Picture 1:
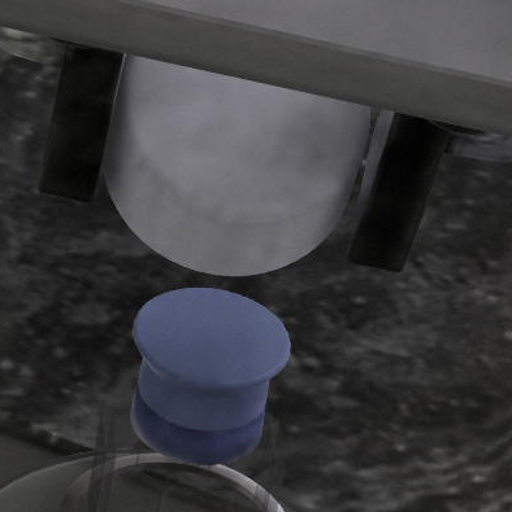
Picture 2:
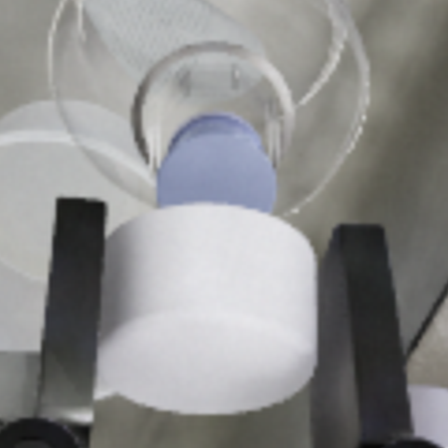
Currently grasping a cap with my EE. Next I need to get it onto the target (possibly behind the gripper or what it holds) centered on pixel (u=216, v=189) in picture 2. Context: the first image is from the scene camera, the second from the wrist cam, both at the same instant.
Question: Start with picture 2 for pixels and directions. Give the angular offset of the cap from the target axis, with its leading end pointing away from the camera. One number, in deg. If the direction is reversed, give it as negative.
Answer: -31
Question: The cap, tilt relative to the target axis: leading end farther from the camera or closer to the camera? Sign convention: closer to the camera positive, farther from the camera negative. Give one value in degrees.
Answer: 31
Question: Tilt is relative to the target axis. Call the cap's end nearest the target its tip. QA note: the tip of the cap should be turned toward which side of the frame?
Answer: Left
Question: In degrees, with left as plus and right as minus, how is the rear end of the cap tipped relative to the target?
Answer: +3°
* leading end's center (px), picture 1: [228, 159]
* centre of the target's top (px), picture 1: [212, 333]
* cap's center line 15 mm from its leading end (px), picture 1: [242, 110]
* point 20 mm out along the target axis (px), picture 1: [235, 209]
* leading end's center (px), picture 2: [206, 263]
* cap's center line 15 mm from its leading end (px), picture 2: [204, 355]
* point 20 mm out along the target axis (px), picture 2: [218, 243]
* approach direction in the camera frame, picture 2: [0.05, -0.43, 0.90]
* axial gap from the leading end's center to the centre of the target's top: 27.3 mm
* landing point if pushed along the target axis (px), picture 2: [204, 188]
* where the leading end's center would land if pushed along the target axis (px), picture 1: [197, 330]
